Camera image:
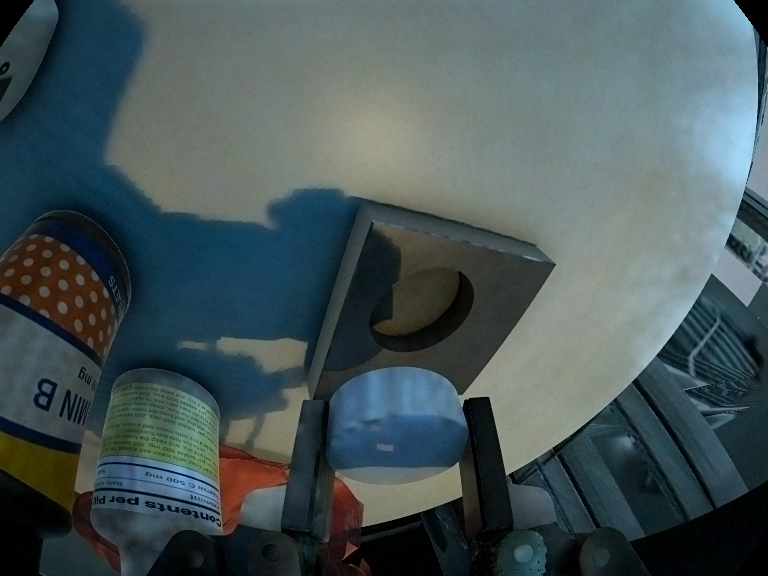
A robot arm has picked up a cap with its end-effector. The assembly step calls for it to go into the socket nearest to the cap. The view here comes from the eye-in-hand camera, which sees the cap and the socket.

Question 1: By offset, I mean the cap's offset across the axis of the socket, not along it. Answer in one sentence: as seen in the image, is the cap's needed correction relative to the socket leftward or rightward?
Its needed correction is rightward.
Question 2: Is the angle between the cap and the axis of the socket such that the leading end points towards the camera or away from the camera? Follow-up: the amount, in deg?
Away, 12.6°
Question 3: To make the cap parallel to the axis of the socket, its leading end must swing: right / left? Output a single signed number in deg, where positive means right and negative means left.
-8.5
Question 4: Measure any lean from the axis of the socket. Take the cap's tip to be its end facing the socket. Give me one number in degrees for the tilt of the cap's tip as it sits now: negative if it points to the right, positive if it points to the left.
-8.5°
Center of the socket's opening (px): x=424, y=314
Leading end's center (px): x=394, y=412
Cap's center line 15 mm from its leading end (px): x=399, y=455
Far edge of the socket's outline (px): x=434, y=345
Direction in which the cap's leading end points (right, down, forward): [-0.08, -0.50, 0.86]
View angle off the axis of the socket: 49.7°
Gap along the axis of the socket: 30 mm
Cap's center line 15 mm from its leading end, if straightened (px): x=410, y=456
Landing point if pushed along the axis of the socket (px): x=368, y=340
